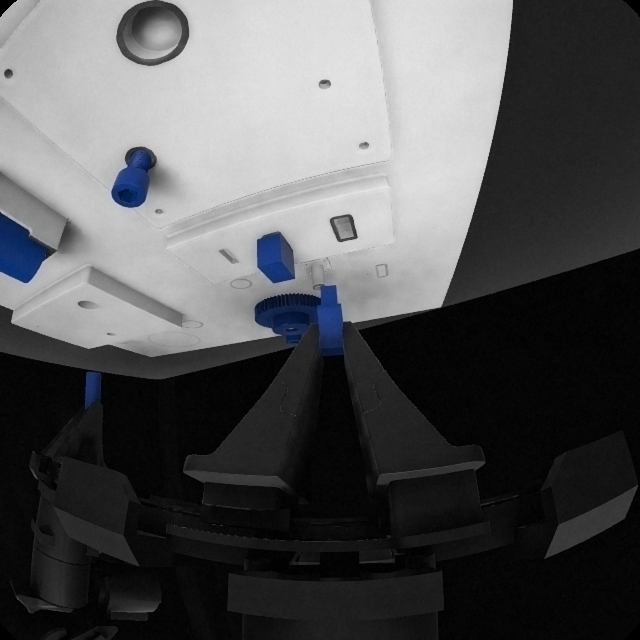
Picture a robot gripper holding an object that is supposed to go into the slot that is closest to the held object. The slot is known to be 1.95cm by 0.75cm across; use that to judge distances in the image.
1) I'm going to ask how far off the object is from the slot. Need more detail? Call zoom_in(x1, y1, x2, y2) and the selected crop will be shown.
zoom_in(200, 190, 390, 380)
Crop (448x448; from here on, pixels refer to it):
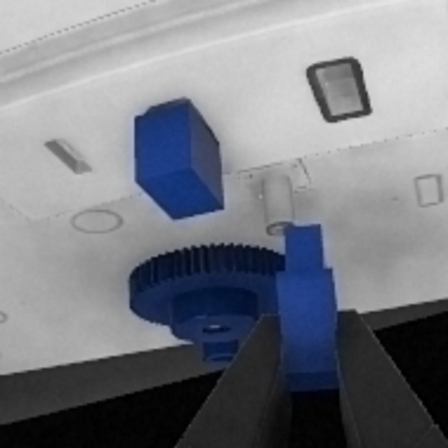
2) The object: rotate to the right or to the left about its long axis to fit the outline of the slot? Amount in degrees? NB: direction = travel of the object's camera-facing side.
left, 8°
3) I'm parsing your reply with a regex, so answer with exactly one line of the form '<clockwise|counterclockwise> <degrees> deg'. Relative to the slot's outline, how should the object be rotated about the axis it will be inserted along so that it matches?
counterclockwise 8 deg
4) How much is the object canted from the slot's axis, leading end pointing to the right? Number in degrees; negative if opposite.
3
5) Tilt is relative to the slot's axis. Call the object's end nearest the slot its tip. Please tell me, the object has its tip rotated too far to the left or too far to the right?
Too far to the right.
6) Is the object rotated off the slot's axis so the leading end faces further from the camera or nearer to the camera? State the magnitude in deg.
further, 7°
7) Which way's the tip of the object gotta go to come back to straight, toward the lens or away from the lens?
Toward
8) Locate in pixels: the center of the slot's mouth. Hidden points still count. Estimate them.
(340, 92)
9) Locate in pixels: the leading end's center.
(306, 250)
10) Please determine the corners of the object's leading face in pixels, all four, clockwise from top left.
(283, 227), (321, 224), (327, 271), (294, 274)
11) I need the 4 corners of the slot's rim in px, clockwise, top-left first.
(314, 69), (350, 62), (364, 112), (332, 118)
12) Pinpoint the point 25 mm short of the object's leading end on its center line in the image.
(313, 373)
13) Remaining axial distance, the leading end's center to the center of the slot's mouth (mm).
35.9 mm
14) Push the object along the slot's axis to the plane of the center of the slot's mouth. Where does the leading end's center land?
(287, 97)
